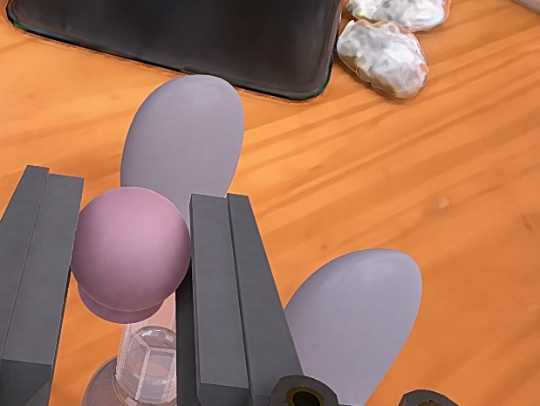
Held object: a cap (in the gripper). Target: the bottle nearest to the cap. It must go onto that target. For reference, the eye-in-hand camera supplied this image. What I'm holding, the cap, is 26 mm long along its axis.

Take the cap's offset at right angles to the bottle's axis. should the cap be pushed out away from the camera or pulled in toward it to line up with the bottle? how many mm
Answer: pushed out away from the camera, 3.7 mm

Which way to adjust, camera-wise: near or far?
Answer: Far.

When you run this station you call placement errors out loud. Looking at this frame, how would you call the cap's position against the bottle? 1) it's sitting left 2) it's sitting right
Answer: 1
